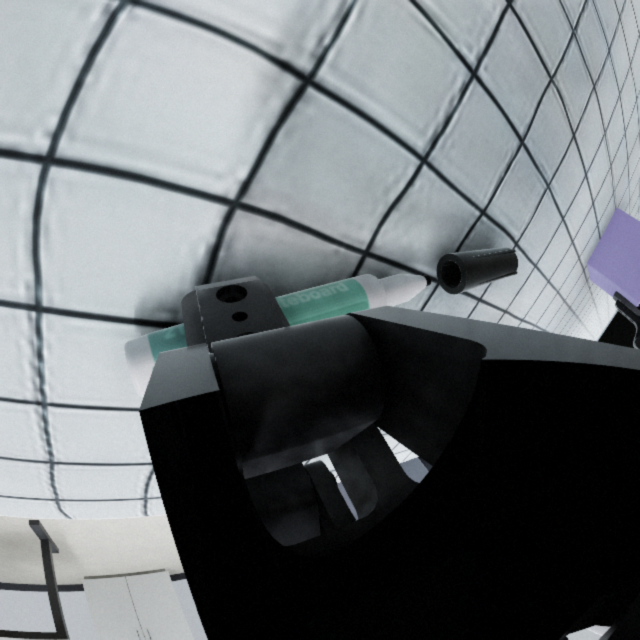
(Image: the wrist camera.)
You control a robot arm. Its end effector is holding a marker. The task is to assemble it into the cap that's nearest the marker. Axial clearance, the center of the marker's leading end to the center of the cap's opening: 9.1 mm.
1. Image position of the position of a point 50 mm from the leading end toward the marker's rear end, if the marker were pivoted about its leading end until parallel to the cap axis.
[306, 309]

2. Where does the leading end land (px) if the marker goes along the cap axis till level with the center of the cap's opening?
[443, 276]

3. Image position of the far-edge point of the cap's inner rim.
[441, 276]

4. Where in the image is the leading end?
[427, 280]

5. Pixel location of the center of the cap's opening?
[450, 274]

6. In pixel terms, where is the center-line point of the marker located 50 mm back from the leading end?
[311, 315]

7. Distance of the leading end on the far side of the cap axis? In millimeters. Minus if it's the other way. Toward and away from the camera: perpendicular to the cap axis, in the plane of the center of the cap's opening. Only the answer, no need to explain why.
+4.0

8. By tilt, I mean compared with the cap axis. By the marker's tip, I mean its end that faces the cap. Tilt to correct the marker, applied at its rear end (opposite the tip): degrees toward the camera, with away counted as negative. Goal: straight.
-3°

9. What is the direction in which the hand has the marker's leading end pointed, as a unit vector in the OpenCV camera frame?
[0.85, -0.27, 0.45]

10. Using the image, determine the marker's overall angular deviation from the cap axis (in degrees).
4 degrees
